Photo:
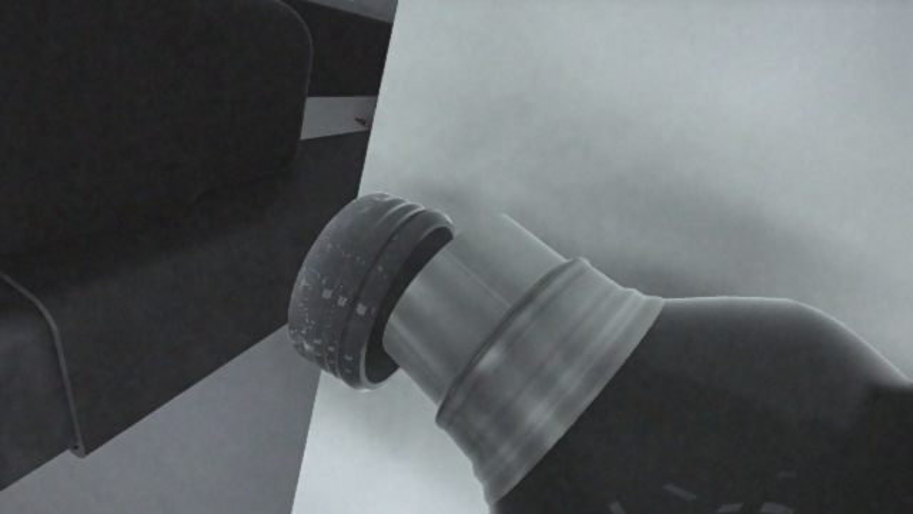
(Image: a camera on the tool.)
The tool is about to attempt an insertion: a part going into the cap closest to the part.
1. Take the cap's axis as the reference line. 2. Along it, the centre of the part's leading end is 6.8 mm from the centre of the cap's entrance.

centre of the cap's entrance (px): (414, 304)
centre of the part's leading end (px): (452, 287)
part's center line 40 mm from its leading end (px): (635, 453)
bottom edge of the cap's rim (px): (377, 383)
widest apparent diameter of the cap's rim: 174 px
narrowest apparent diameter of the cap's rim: 52 px
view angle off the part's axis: 72°
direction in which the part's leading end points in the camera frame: [-0.71, -0.61, 0.35]
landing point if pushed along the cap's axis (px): (421, 273)

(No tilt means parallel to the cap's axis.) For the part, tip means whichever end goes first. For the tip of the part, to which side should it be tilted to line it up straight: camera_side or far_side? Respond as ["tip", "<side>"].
["tip", "camera_side"]

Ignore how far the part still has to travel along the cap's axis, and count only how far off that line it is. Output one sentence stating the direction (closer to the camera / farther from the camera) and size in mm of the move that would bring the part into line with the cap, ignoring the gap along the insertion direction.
Move it 4.9 mm farther from the camera.

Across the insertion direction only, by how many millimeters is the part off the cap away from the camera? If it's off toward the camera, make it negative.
-4.9 mm

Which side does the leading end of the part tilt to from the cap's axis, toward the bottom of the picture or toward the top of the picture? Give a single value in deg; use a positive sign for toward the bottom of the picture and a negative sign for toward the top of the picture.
-17
